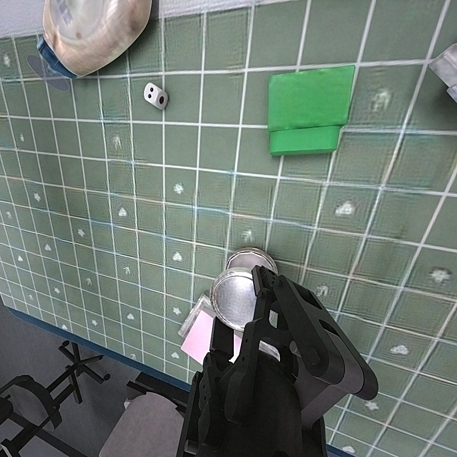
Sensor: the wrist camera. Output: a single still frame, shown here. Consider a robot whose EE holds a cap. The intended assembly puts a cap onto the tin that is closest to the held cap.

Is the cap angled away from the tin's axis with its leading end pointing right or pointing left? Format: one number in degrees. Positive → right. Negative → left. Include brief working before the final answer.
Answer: Leading end at (242, 297)
10 mm back along its center line: (240, 303)
If it were straight, that would be at (240, 304)
The difference has a component of 0.3 px left
At about 1.05 px/mm, that's 0.3 / 1.05 = 0.3 mm
Its tail end leans asin(0.3 / 10) = 2° that way, so its leading end points right
Answer: 2
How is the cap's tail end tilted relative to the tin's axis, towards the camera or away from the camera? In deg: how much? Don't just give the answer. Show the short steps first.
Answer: If it were straight, the cap would be seen about 38° from end-on
It's seen about 34° from end-on
Its tail end leans 38 - 34 = 4° towards the camera, so its leading end points away from the camera
Answer: Towards, 4°
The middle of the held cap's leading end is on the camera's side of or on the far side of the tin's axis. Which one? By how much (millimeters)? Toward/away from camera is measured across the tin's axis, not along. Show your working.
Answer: Leading end at (242, 297), tin at (249, 274)
Gap along the axis ≈ 39.5 mm
Pushed straight on, it lands at (249, 277)
Its miss has a component of 2.8 px away from the camera
Scale that way ≈ 0.7 px/mm
Offset = 2.8 / 0.7 = 4.0 mm
Answer: Far side, 4.0 mm
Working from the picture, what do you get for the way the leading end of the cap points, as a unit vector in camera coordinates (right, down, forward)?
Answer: [0.29, -0.18, 0.94]
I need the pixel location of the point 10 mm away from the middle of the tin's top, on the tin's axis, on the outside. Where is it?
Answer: (248, 279)
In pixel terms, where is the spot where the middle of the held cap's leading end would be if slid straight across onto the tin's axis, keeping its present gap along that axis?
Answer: (243, 294)
